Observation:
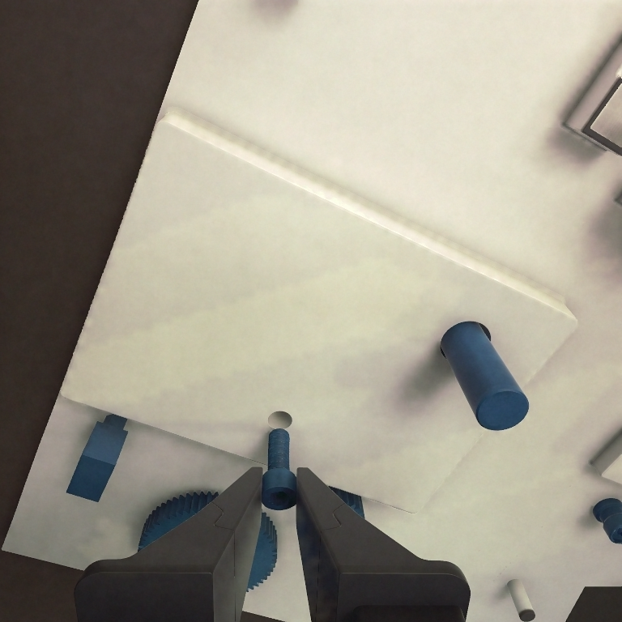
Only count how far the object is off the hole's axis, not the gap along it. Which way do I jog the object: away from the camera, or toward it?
toward
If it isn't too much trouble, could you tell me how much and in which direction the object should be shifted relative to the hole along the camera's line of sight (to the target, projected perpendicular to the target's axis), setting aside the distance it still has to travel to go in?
5.5 mm toward the camera
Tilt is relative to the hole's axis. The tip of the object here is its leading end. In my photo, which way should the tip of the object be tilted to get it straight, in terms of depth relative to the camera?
Away from the camera
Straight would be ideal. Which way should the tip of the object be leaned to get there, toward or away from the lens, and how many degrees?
Away from the lens, 4°
